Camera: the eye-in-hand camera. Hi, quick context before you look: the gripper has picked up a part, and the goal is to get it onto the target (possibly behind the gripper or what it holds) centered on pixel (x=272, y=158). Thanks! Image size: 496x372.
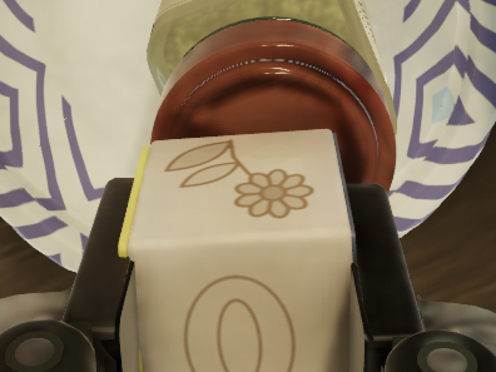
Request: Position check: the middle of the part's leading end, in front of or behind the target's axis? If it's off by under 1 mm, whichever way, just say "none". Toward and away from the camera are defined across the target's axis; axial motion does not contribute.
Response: none
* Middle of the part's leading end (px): [246, 220]
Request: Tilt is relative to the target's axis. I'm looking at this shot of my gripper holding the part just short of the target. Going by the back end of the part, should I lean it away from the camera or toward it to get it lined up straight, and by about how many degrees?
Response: Away from the camera, 2°
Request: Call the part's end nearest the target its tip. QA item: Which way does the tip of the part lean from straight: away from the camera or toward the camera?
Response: The tip leans 2° away from the camera.
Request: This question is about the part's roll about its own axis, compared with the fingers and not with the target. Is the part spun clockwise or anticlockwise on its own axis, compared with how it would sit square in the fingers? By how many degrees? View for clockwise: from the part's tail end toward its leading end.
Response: Anticlockwise, 5°
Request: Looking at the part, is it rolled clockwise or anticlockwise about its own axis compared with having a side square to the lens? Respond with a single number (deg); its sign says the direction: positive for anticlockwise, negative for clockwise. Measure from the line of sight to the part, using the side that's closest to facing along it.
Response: +5
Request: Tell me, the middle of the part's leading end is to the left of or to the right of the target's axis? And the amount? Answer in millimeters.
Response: Left, 4.3 mm
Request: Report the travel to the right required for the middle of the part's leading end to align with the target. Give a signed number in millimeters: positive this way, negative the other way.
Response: +4.3
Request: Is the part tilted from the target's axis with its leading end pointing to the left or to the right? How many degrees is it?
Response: Left, 1°
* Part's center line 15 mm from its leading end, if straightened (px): [244, 278]
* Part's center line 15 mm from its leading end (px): [245, 275]
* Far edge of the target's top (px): [271, 265]
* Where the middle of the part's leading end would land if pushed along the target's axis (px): [248, 156]
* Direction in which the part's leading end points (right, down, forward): [0.02, -0.26, 0.97]
